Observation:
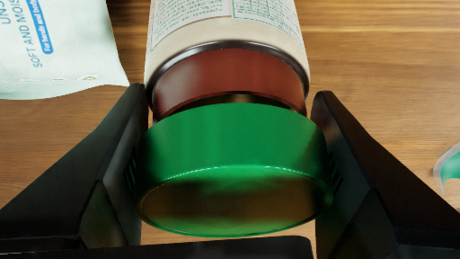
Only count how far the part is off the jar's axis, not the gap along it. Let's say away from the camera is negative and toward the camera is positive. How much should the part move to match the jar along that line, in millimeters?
-2.4 mm
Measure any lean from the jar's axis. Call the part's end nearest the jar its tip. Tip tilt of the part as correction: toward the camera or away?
As correction, the tip should be tilted 2° away from the camera.
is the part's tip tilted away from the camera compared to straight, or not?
no
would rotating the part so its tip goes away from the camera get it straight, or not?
yes
